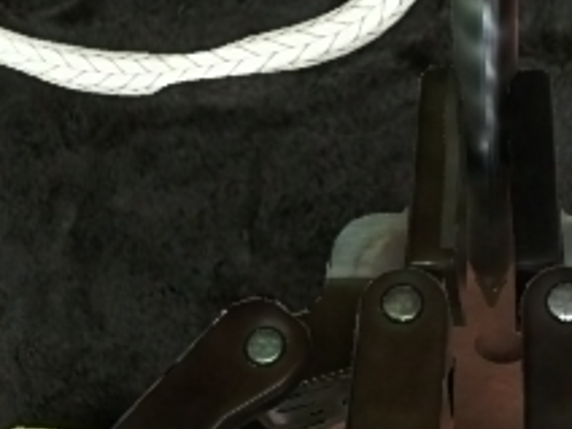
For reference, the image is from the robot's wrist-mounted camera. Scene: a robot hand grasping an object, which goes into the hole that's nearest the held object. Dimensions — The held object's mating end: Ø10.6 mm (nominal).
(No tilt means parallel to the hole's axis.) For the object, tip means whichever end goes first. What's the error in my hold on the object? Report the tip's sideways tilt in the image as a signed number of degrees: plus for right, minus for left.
4°
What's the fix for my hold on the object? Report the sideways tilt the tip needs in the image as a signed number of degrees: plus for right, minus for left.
-4°
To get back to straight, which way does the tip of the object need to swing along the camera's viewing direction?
Toward the camera
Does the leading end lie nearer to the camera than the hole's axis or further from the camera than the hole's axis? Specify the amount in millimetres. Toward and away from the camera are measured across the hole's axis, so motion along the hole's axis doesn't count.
4.1 mm nearer
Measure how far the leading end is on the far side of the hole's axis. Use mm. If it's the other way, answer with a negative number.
-4.1
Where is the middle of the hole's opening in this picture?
(501, 346)
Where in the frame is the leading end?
(491, 303)
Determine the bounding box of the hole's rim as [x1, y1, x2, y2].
[474, 329, 528, 363]
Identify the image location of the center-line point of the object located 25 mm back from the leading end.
(490, 231)
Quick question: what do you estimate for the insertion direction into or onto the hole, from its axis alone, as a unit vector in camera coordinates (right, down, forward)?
[-0.04, 0.92, 0.39]
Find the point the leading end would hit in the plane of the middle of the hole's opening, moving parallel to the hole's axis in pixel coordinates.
(486, 356)
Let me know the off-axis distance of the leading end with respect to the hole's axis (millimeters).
5.1
